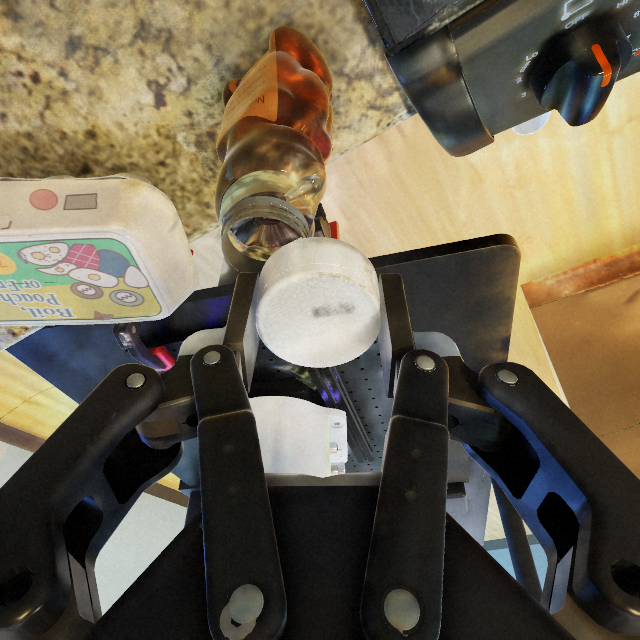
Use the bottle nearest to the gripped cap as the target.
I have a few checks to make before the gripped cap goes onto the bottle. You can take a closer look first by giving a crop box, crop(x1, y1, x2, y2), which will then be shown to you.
crop(150, 110, 440, 400)
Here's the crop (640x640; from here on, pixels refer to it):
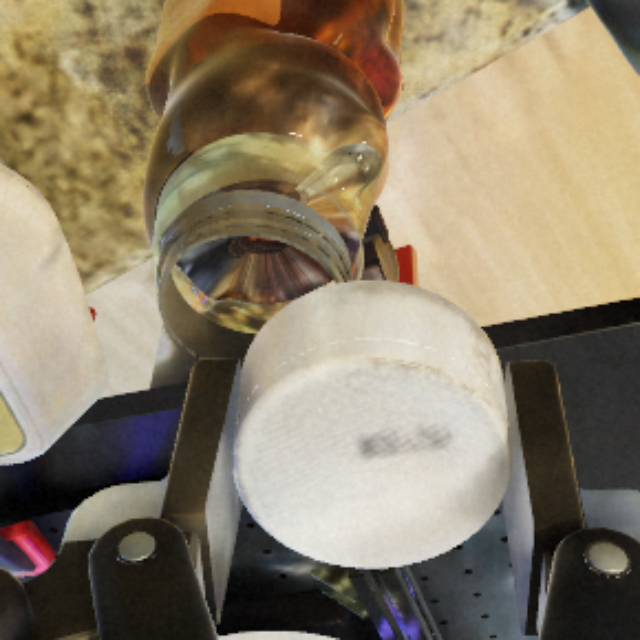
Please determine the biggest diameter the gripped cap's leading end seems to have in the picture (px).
262 px
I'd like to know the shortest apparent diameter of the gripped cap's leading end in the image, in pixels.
213 px
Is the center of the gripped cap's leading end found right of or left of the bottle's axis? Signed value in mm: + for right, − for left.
20.2
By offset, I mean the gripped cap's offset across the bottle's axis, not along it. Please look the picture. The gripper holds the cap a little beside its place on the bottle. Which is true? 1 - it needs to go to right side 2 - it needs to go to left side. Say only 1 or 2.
2
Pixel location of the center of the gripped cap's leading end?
(371, 394)
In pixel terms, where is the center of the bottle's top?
(253, 309)
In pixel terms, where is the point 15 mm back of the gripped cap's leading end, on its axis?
(372, 455)
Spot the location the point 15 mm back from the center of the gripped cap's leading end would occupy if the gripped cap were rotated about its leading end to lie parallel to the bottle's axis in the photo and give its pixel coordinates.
(372, 469)
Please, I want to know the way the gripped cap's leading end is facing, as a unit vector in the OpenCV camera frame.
[-0.01, -0.64, 0.77]
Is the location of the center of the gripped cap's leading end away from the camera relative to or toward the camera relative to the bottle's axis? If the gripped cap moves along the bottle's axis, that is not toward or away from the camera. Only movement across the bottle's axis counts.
toward
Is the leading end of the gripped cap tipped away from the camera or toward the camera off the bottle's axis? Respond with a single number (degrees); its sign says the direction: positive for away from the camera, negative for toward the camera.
10.3
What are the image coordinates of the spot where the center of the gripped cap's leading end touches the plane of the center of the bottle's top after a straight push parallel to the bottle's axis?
(370, 290)
